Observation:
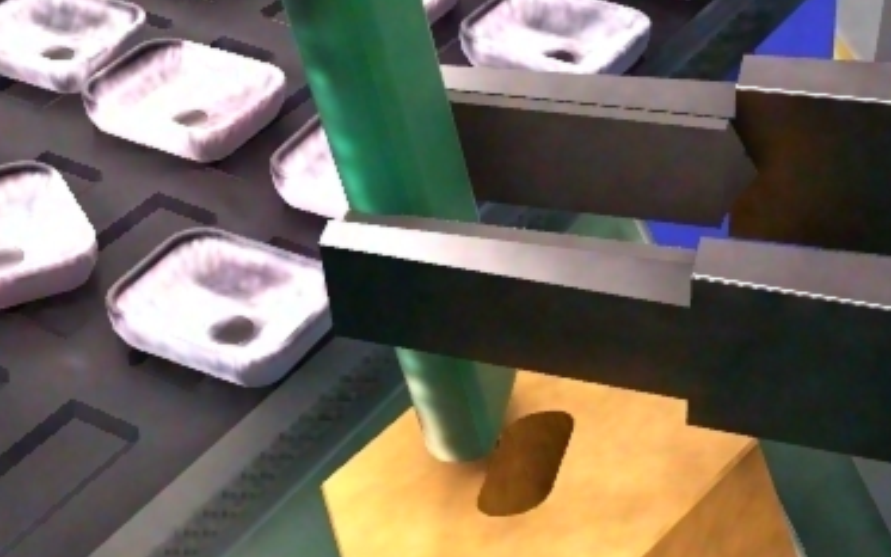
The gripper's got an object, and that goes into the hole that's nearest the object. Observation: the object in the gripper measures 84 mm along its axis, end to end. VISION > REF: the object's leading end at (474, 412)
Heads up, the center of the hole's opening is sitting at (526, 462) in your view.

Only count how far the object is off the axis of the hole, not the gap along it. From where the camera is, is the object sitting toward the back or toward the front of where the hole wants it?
back
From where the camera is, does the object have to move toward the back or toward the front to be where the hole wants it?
front
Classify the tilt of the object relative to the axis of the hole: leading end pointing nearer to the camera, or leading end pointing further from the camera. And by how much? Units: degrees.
further, 13°
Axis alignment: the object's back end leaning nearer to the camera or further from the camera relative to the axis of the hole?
nearer
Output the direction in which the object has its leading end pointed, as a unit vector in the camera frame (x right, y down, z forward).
[0.20, 0.68, 0.70]
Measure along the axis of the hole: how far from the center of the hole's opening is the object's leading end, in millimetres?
4.0 mm
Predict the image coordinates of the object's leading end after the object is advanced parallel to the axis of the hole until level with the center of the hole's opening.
(484, 434)
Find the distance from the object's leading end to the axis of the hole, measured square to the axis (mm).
10.8 mm
